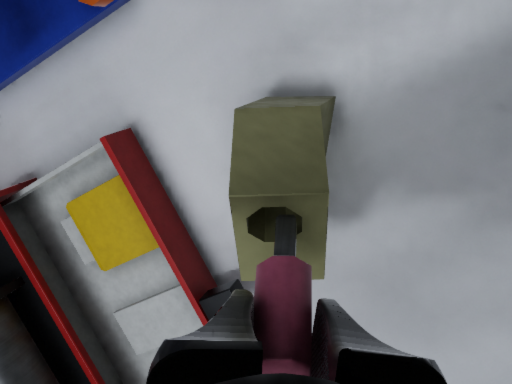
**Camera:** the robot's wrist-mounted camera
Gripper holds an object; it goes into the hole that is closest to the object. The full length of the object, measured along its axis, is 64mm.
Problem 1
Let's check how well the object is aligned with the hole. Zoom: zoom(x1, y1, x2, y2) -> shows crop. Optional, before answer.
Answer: zoom(140, 114, 410, 384)
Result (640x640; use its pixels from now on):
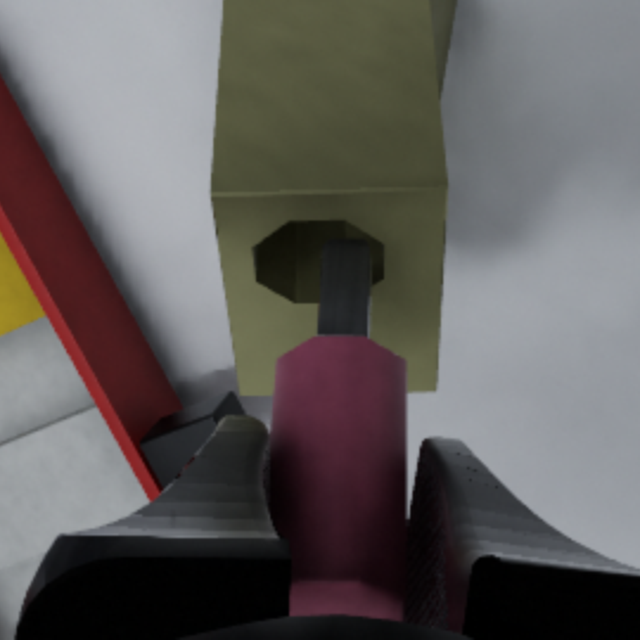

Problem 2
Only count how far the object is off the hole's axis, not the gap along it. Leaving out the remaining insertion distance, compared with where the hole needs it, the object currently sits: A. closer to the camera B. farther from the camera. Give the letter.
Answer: A

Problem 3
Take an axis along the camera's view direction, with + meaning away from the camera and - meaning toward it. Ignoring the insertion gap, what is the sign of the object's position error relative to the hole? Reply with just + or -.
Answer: -

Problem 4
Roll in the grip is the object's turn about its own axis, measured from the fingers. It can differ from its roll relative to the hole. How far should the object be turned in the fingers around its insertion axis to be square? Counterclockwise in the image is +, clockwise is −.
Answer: -6.5°

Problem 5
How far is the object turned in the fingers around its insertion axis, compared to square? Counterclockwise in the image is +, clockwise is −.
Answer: 6.5°

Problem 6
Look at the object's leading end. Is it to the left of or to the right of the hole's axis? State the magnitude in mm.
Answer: 4.9 mm right

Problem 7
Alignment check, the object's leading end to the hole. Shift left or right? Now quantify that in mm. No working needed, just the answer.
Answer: 4.9 mm left

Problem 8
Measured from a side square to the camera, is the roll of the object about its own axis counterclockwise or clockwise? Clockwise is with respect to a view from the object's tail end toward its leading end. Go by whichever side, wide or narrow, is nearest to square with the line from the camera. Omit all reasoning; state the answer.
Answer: counterclockwise

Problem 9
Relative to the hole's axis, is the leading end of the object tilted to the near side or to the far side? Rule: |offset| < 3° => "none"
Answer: none

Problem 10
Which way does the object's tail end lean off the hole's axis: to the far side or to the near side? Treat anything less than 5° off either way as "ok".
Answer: ok

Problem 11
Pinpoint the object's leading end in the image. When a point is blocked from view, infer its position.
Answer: (347, 248)

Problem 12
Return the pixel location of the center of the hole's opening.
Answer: (318, 263)

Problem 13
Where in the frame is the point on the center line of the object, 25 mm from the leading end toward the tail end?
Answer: (342, 373)

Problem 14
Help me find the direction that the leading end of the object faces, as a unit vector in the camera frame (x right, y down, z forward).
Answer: [0.07, -0.75, 0.66]

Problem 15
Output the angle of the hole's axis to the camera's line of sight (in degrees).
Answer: 50.8

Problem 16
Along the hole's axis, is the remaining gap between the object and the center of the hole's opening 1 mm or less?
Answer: yes

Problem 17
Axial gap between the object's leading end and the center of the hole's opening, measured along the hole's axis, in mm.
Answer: 0.2 mm

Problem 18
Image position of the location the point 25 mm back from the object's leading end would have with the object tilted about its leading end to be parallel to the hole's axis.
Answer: (351, 372)

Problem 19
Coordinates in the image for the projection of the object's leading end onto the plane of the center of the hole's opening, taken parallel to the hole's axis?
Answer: (347, 247)
